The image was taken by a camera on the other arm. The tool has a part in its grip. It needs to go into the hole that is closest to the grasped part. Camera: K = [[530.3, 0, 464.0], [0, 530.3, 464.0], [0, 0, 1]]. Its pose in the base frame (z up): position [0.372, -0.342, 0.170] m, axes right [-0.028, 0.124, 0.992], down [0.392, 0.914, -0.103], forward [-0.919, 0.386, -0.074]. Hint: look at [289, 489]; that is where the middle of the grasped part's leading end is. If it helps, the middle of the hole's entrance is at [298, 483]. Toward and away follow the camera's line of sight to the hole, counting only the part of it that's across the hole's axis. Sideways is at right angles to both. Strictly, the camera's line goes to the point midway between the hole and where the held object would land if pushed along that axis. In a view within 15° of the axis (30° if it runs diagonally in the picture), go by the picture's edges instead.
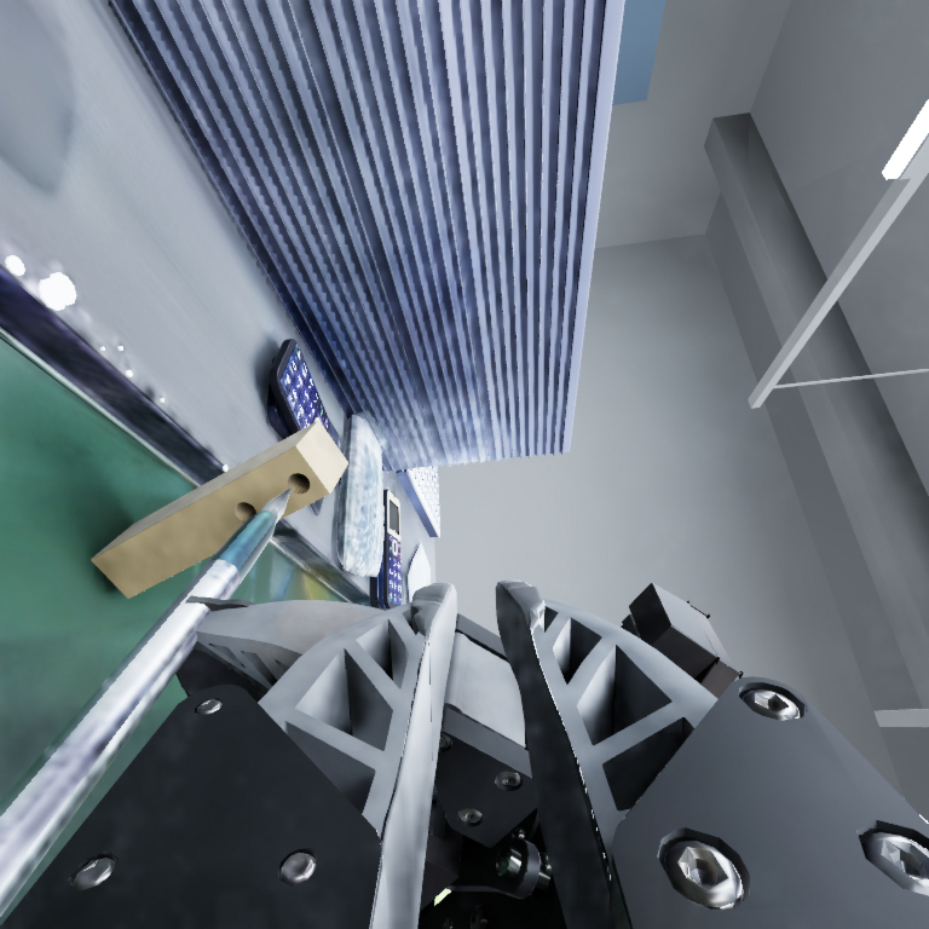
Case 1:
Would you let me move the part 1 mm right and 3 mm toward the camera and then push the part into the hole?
Yes. It's already straight, so go ahead.
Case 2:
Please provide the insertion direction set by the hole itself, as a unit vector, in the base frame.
[-1.00, 0.00, 0.00]
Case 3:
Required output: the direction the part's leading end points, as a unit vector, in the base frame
[-1.00, 0.00, 0.02]
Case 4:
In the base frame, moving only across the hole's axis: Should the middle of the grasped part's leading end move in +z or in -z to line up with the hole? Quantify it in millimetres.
+z, 3 mm
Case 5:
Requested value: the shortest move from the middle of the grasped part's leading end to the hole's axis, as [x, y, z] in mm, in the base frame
[0.0, -1.2, 3.1]
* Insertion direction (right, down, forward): [0.03, -0.39, 0.92]
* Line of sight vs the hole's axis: 31 degrees
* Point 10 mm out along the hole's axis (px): [289, 495]
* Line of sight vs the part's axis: 33 degrees
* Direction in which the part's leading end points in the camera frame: [0.05, -0.40, 0.92]
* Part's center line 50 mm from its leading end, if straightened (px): [231, 566]
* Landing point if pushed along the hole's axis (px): [291, 487]
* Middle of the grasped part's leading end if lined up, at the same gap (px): [297, 485]
